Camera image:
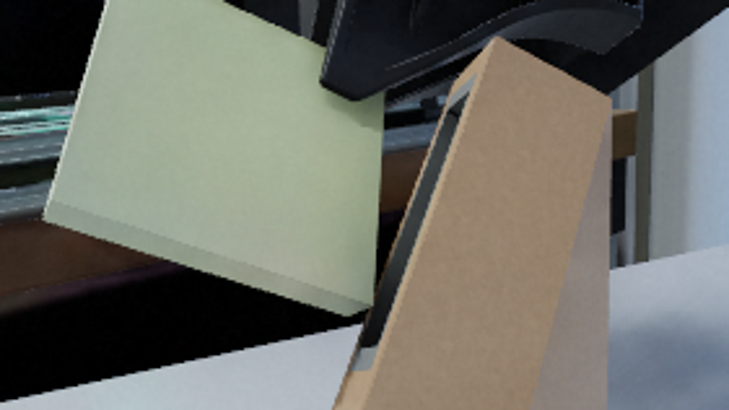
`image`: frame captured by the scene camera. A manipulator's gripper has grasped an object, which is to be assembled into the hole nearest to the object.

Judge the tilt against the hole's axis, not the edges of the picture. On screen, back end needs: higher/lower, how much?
Higher, 8°
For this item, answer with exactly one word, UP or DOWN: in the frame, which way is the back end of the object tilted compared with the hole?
DOWN
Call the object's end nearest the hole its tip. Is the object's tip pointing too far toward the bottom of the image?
No
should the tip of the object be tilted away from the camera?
no
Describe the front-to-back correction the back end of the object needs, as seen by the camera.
Leaning away from the camera
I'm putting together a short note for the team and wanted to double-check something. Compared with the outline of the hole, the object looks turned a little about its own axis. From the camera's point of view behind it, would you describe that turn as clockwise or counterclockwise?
Counterclockwise
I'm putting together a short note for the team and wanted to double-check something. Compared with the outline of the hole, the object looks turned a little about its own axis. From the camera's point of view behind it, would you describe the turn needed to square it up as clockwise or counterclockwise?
Clockwise
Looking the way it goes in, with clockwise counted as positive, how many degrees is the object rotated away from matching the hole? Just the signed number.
-10
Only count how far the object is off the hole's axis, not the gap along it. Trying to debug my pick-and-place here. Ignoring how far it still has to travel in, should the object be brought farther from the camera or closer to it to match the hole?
Closer
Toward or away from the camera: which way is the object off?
Away from the camera
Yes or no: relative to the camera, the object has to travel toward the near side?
Yes
